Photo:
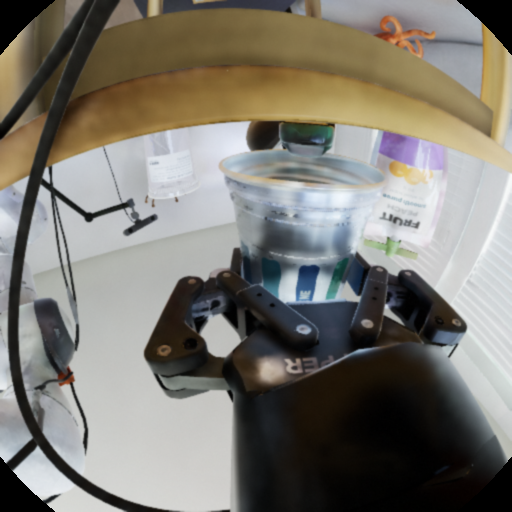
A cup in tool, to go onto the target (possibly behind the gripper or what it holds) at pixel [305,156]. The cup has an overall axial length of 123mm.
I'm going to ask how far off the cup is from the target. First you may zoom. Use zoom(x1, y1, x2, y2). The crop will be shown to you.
zoom(160, 40, 420, 300)
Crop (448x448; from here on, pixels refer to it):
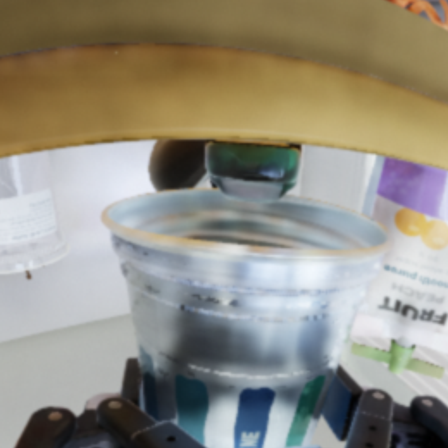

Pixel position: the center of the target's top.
(251, 200)

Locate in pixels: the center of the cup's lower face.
(249, 207)

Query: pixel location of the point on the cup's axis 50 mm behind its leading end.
(238, 337)

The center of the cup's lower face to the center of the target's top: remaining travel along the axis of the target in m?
0.002 m

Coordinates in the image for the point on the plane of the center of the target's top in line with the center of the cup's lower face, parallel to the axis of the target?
(249, 201)

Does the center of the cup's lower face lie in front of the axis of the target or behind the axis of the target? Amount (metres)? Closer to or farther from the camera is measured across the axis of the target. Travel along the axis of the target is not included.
Hard to tell from this view: somewhere between 0.011 m in front and 0.003 m behind. I'd look again from closer, or from another side.

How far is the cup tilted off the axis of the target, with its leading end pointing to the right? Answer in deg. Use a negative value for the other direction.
1

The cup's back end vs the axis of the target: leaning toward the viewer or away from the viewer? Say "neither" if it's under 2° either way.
neither
